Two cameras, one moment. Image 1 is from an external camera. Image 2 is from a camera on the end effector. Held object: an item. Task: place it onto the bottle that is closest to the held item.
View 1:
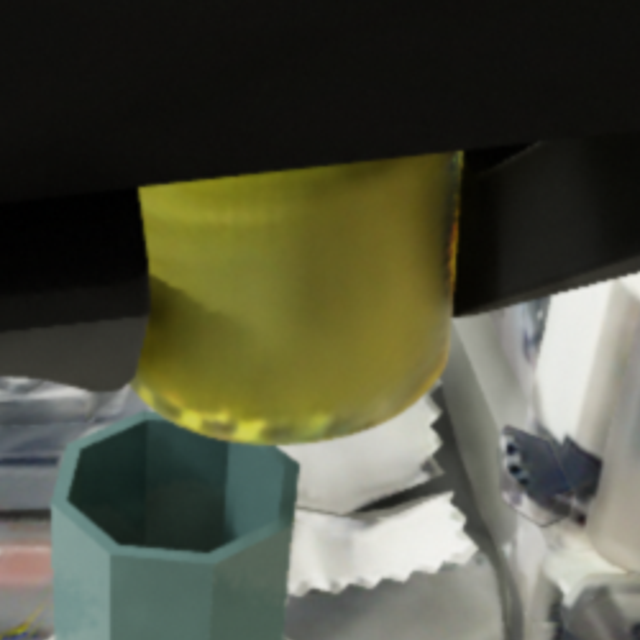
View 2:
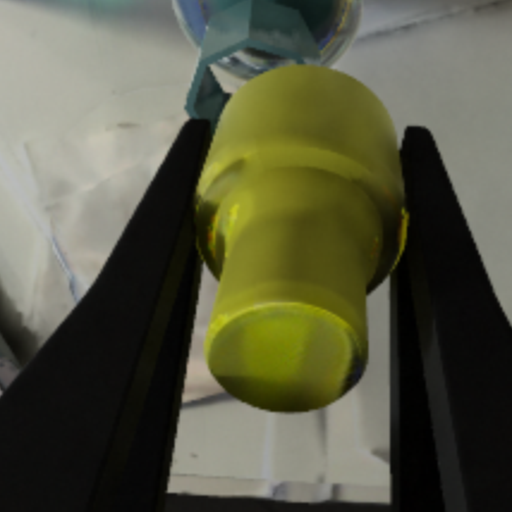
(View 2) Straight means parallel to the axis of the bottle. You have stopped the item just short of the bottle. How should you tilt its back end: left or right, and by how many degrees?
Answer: Right, 4°

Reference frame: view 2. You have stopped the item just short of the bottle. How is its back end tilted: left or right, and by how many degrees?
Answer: Left, 4°

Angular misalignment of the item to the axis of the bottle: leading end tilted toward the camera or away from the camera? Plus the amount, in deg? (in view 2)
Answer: Away, 1 deg

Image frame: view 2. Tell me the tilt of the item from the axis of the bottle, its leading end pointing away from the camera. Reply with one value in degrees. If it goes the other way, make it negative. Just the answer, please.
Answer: 1
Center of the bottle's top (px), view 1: [177, 482]
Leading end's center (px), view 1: [280, 353]
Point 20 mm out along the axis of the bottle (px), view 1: [183, 295]
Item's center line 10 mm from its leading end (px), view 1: [279, 251]
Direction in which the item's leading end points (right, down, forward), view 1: [0.11, 0.74, 0.66]
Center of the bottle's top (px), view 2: [254, 103]
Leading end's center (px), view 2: [306, 148]
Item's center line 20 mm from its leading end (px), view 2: [299, 215]
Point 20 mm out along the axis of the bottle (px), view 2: [250, 160]
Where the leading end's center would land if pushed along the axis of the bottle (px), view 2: [304, 109]
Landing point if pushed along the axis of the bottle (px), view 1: [270, 481]

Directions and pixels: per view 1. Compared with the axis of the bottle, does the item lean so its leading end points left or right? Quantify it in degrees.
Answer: Right, 4 deg

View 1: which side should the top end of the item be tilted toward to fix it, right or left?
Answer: right
